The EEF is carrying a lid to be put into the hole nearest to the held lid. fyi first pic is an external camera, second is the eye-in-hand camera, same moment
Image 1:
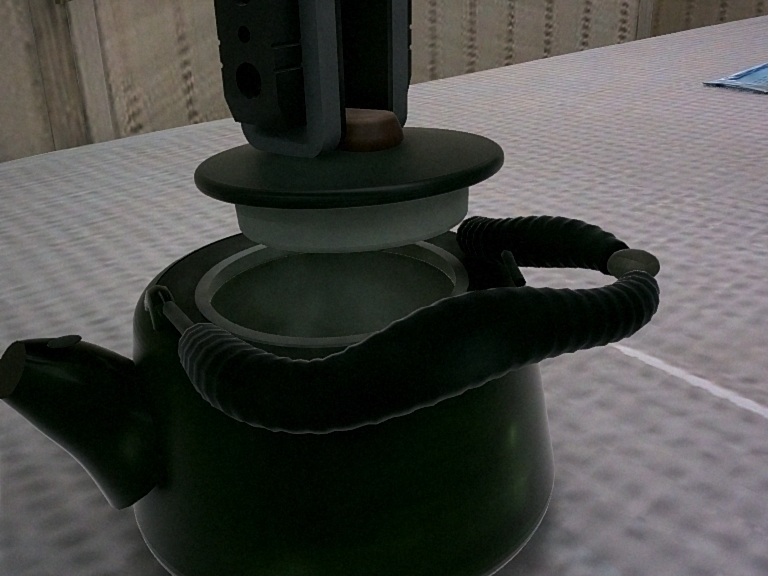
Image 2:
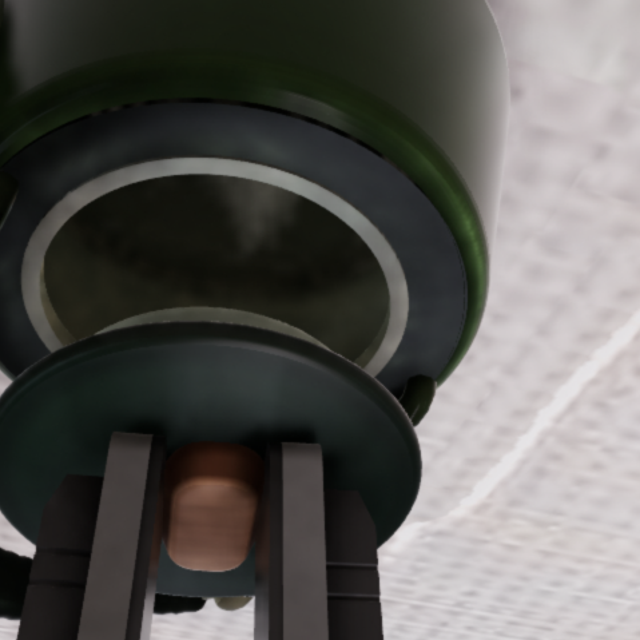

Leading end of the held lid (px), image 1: (354, 217)
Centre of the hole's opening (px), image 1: (332, 278)
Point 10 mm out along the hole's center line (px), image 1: (329, 235)
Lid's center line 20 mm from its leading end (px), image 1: (346, 120)
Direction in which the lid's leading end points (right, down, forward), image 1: [0.06, 0.93, 0.36]
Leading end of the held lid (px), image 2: (208, 416)
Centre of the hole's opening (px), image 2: (215, 312)
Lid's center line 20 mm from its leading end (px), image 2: (201, 528)
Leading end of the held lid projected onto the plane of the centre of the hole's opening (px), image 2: (217, 340)
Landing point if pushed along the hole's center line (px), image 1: (357, 284)
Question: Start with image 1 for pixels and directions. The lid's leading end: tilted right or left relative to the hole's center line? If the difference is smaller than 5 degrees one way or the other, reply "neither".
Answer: neither
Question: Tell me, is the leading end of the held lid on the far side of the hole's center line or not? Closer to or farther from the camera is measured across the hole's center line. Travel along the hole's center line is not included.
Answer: No
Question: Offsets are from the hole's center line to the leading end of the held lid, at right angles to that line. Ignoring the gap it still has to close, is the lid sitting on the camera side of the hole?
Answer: Yes
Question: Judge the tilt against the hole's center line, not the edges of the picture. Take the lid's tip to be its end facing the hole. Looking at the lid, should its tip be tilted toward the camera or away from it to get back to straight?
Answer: away
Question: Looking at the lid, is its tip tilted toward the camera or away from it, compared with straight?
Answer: toward
